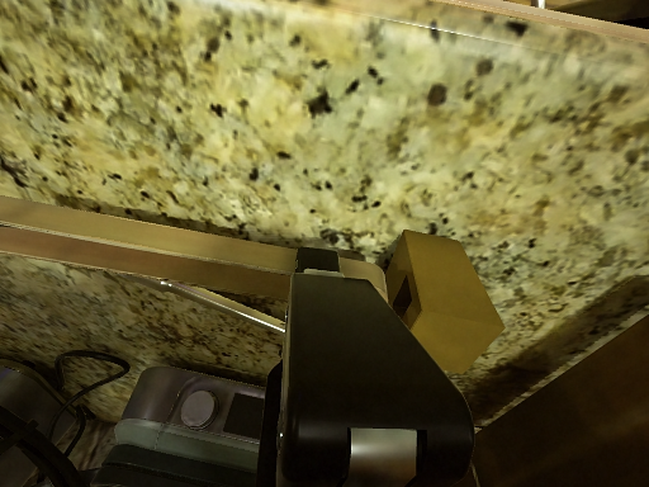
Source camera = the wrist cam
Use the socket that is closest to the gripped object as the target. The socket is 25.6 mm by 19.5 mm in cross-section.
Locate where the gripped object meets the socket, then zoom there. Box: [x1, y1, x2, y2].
[250, 210, 470, 430]
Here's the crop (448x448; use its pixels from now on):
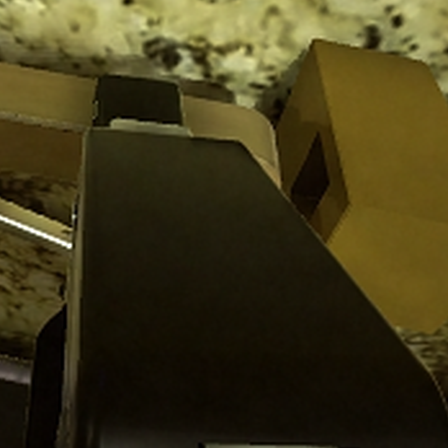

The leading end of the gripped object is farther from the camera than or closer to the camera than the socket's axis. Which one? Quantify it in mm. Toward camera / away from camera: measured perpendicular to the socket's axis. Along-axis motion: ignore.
2.9 mm farther

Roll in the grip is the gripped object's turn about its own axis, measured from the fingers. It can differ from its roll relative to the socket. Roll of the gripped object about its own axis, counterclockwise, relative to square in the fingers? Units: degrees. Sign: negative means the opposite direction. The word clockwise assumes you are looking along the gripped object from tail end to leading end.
-1

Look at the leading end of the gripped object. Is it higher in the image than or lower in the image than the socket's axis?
Higher

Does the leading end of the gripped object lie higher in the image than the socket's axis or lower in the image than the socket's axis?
Higher

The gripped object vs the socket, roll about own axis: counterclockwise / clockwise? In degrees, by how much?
3° clockwise

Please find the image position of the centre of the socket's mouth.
(307, 188)

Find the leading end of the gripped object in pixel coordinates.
(275, 167)

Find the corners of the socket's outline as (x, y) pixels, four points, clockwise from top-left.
(319, 129), (329, 183), (295, 247), (289, 192)

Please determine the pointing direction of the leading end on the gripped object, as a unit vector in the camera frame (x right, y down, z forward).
[0.98, 0.18, 0.04]

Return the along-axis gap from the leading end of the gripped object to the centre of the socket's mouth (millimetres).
8.7

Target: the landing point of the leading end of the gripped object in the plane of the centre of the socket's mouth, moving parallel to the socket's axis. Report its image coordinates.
(306, 174)
